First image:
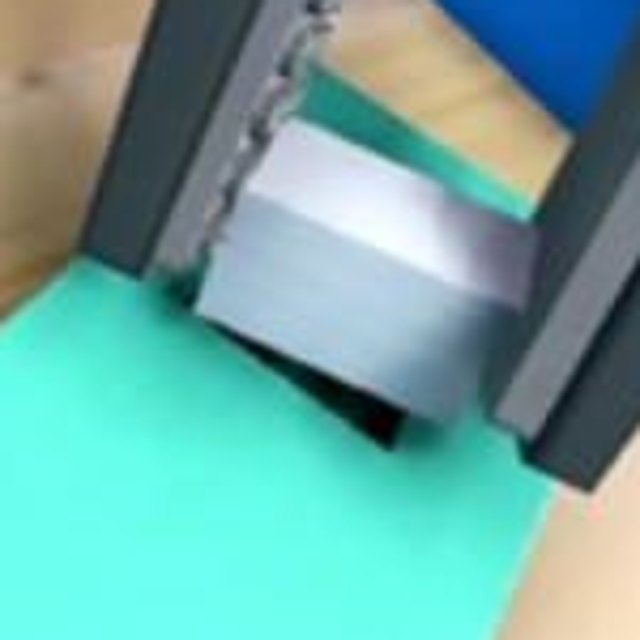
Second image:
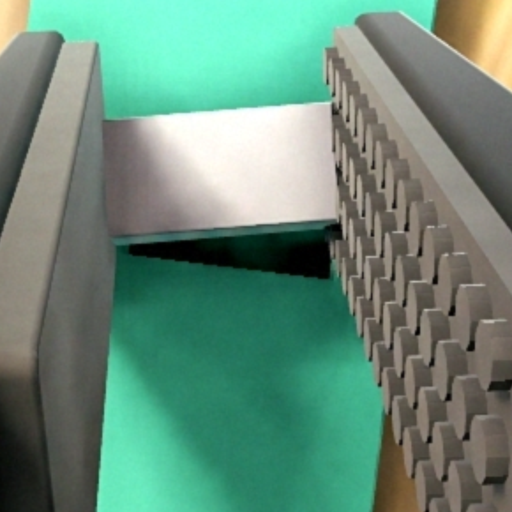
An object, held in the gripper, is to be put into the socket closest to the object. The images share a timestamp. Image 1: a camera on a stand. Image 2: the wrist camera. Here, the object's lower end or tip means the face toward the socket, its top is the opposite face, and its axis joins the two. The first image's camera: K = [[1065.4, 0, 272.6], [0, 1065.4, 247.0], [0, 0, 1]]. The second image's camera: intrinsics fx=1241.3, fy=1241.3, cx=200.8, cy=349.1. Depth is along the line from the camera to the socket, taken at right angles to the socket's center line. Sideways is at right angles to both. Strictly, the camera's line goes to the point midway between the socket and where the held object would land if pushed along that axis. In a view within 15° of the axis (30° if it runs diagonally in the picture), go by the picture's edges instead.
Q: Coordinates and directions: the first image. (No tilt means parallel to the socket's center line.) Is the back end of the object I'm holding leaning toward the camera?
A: No.
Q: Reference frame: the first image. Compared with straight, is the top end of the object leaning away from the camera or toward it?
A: Away
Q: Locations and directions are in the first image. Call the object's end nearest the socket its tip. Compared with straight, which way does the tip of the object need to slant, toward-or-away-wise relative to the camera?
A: Away from the camera
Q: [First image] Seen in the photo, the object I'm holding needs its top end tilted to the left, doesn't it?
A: No
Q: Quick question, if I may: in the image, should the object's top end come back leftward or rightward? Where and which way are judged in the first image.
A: It should come back 3° rightward.
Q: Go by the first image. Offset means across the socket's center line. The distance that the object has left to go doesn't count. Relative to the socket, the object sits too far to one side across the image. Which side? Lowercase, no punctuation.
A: right
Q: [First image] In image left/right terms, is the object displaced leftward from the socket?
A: No
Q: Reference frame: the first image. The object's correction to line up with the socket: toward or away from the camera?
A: Away
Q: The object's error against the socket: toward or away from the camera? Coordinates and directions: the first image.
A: Toward
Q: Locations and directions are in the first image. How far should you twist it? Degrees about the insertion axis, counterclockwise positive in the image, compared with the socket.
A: -12
